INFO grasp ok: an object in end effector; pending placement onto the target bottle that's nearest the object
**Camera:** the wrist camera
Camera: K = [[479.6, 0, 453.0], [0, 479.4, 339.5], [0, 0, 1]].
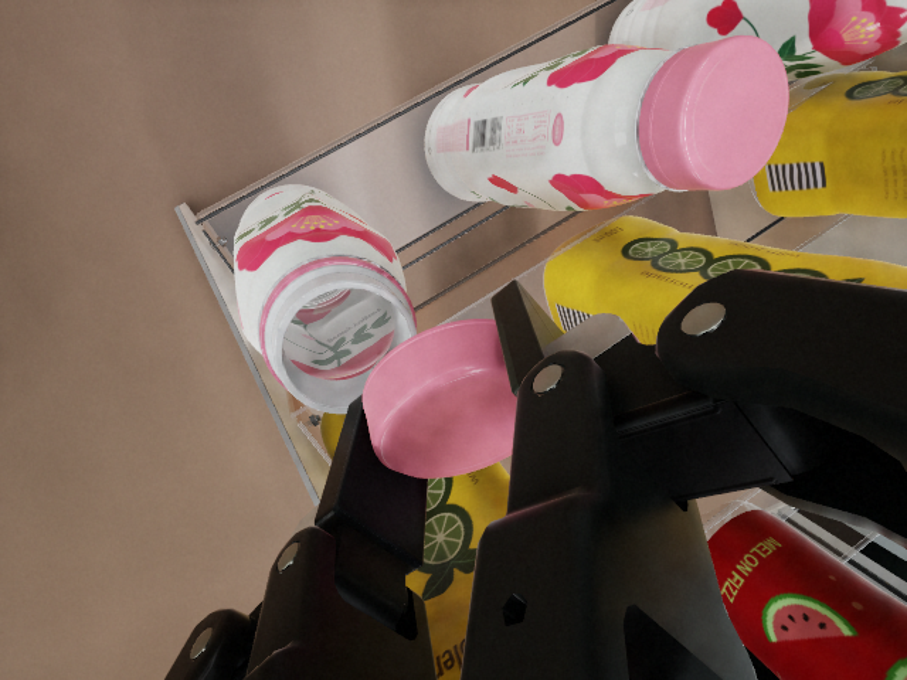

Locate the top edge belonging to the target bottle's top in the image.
[344, 279]
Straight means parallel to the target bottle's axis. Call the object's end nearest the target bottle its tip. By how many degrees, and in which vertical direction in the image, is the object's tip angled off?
27.1° up
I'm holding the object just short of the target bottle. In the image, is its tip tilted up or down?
Up
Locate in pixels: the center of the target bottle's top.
[349, 350]
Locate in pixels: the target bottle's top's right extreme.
[419, 342]
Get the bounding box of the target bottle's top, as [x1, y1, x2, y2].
[273, 279, 418, 414]
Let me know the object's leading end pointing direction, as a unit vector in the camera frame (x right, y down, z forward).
[-0.28, -0.71, 0.65]
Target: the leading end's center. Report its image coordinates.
[453, 384]
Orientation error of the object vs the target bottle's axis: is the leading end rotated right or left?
right
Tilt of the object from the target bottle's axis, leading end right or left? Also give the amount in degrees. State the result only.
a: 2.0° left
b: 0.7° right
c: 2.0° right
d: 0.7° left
c
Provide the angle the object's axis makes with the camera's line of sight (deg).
54.8
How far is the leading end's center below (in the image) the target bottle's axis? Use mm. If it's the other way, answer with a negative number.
4
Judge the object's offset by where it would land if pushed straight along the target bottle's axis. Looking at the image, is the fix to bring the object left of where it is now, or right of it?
The fix is to bring it left.
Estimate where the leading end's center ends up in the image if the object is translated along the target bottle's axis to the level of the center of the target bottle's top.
[427, 354]
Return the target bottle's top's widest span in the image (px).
147
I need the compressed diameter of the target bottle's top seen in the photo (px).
133
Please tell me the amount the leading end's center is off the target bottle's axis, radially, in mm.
20
